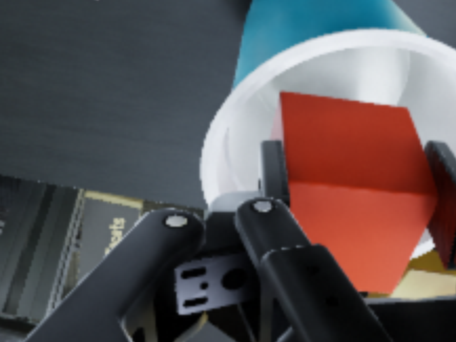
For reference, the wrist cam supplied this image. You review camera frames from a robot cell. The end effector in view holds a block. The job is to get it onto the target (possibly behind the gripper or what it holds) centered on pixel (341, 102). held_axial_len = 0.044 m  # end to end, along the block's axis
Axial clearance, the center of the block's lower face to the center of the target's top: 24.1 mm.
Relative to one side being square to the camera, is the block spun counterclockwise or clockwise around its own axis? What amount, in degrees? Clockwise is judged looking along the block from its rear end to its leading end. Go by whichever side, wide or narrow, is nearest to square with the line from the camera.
21 degrees clockwise
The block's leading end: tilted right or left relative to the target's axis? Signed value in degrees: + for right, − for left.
1
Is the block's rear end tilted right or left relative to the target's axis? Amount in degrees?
1 degree left
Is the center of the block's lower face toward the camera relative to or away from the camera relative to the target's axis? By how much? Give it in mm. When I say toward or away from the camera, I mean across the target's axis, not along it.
2 mm away
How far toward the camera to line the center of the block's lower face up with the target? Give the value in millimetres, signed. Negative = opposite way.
2
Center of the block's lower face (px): (330, 150)
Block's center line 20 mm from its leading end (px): (337, 189)
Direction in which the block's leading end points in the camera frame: [0.01, -0.61, 0.79]
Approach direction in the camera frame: [-0.01, -0.60, 0.80]
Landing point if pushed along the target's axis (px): (321, 111)
